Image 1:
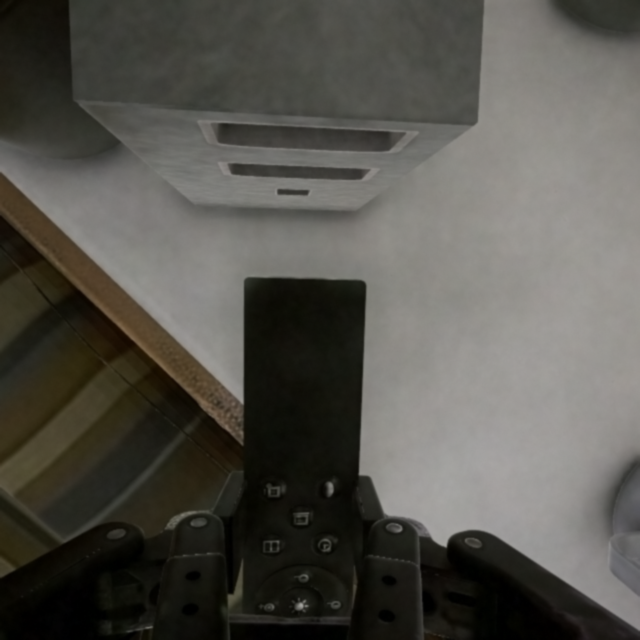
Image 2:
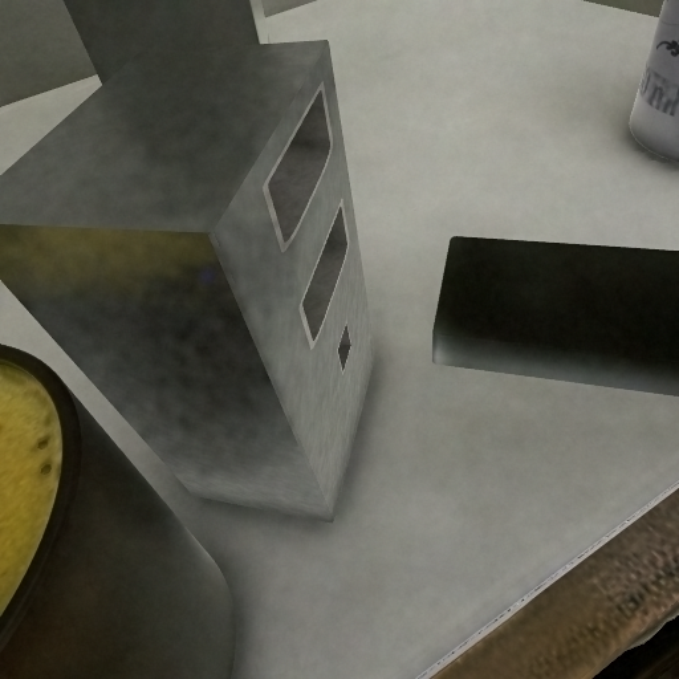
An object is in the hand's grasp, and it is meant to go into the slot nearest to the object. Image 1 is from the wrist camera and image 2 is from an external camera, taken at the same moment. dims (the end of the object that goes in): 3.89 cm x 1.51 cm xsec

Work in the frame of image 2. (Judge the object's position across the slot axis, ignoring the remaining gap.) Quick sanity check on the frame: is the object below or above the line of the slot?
Below

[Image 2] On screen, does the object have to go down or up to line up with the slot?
Up

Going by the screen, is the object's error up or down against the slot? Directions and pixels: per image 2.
The error is down on the screen.

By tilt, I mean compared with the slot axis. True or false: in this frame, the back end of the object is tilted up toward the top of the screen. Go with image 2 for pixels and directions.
False

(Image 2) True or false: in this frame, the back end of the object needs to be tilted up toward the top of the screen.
True

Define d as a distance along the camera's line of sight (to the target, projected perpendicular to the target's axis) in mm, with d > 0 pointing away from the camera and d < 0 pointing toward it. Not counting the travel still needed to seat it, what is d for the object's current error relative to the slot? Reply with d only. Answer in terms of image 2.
9.6
